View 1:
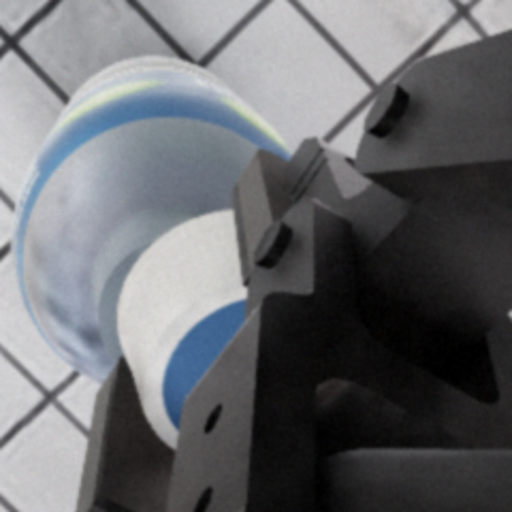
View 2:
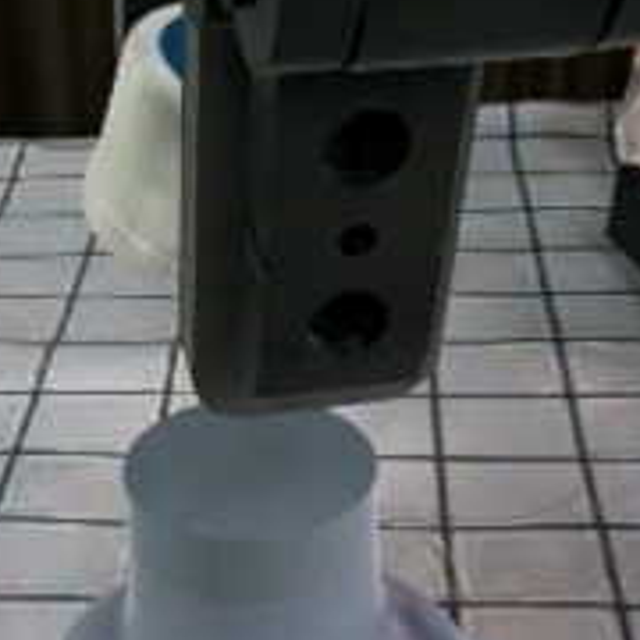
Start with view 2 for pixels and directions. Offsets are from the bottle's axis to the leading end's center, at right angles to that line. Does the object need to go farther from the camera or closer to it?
Closer to the camera, by 9 mm.
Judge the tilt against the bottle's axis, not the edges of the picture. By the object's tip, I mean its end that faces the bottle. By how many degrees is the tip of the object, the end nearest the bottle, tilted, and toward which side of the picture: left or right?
18° to the left
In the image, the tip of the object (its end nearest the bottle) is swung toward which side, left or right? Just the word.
left
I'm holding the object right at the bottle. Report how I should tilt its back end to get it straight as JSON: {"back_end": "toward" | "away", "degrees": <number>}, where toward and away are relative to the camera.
{"back_end": "away", "degrees": 6}
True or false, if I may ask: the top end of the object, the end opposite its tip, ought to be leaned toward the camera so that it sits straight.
False
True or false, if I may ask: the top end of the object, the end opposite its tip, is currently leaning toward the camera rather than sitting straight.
True
